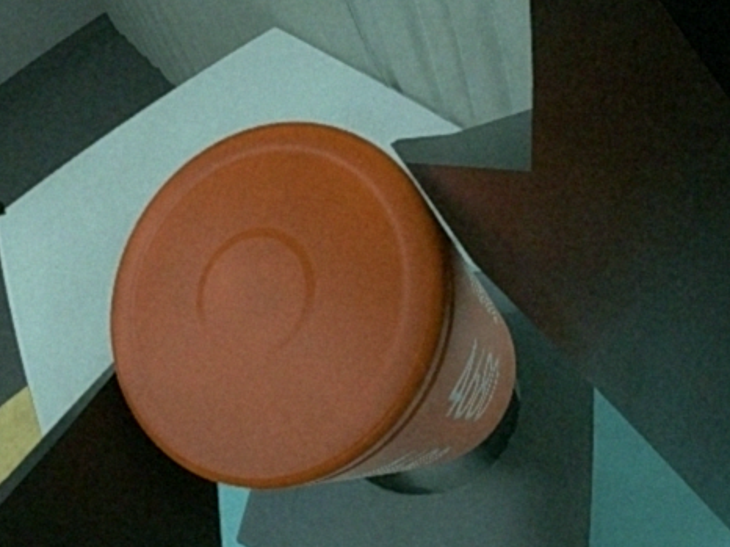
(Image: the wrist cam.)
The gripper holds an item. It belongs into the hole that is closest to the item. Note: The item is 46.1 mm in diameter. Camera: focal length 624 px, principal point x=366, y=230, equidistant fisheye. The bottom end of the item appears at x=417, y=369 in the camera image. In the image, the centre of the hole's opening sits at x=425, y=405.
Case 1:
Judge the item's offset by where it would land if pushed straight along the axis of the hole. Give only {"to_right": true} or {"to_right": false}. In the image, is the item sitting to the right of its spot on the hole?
{"to_right": true}
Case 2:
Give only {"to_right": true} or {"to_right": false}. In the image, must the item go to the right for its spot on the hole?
{"to_right": false}
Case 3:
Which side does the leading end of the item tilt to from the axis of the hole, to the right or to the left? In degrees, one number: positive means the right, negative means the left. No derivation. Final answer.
11
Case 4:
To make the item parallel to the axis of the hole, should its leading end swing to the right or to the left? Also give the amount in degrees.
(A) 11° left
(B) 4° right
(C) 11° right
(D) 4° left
A
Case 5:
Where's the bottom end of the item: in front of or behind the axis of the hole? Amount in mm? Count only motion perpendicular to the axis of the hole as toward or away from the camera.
3.0 mm in front
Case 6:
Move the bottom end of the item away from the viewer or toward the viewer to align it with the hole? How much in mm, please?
3.0 mm away
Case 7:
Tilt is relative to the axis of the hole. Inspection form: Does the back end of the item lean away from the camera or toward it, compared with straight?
The back end leans 20° toward the camera.
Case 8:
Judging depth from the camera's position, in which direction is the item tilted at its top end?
Toward the camera's position
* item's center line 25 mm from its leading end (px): x=387, y=355
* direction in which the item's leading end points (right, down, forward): [0.32, 0.32, 0.89]
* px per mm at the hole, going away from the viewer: 3.2
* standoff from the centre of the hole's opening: 23.6 mm
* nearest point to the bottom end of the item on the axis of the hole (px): x=405, y=362
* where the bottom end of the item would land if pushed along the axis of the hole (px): x=436, y=411
